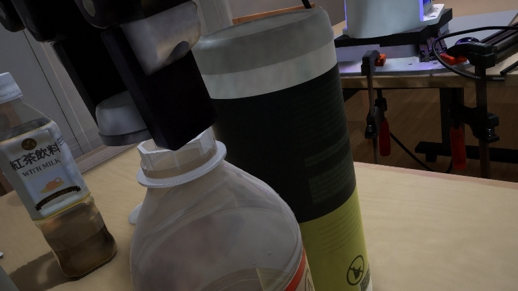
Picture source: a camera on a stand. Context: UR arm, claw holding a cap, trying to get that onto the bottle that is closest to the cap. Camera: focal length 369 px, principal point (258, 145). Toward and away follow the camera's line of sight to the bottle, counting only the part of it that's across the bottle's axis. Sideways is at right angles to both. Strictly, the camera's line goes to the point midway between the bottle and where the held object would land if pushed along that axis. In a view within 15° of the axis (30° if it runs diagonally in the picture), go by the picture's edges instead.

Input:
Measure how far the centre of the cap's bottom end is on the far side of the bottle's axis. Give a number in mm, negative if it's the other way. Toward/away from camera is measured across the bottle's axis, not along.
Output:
+6.9

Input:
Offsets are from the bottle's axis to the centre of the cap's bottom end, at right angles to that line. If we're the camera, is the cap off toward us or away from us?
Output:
away from us

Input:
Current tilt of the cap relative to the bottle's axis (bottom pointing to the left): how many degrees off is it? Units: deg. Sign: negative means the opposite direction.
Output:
+1

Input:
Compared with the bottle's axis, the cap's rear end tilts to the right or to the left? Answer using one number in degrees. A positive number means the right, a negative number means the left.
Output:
+1

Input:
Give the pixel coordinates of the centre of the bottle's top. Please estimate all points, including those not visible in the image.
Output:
(173, 136)

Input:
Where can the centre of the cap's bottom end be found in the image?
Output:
(146, 127)

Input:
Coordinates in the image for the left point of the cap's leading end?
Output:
(101, 141)

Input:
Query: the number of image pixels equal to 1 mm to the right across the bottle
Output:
3.1

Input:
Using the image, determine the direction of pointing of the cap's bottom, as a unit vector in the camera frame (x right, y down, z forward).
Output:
[0.22, 0.89, 0.39]

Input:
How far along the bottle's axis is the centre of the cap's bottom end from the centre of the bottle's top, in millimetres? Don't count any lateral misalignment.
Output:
3.9 mm

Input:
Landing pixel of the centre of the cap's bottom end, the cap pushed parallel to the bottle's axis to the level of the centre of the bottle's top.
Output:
(150, 137)
